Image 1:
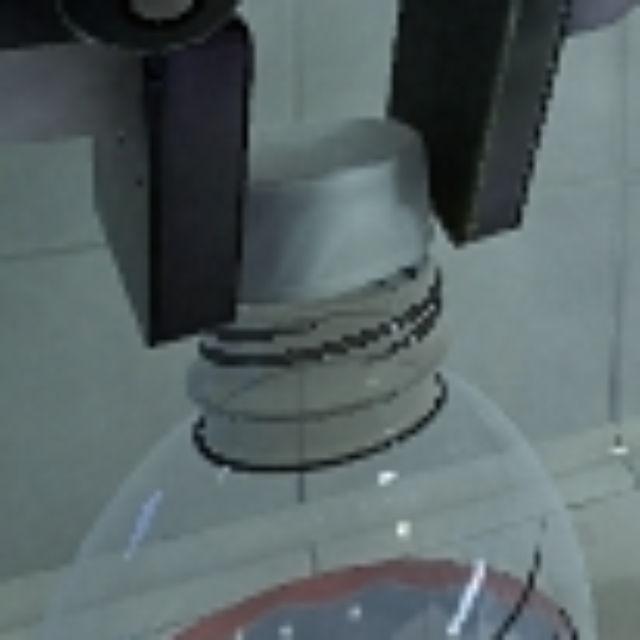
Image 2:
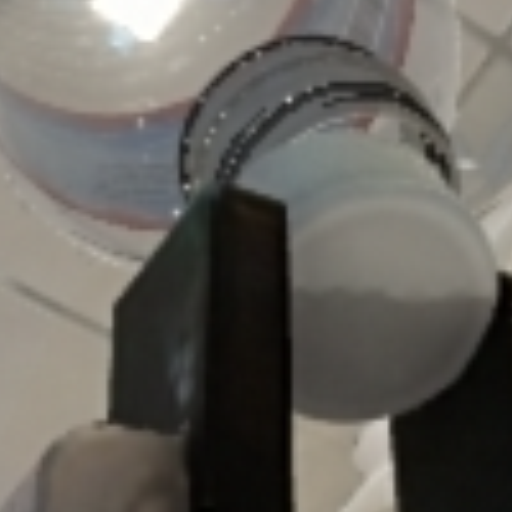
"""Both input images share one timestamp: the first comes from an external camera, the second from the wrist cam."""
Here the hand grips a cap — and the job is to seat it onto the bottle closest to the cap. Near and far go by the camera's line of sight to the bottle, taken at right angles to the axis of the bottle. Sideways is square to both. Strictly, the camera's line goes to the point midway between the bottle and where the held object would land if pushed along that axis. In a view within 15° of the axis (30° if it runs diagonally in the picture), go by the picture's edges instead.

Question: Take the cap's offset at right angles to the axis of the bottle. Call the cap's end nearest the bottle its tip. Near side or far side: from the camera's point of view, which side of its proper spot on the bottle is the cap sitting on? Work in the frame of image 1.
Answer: Near side

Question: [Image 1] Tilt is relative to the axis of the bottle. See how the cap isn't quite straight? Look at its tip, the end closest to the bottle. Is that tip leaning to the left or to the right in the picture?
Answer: Right

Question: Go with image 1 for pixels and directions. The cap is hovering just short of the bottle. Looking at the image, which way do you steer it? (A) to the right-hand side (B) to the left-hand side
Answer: A

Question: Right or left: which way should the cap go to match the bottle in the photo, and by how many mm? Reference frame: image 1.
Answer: Right, 1.3 mm
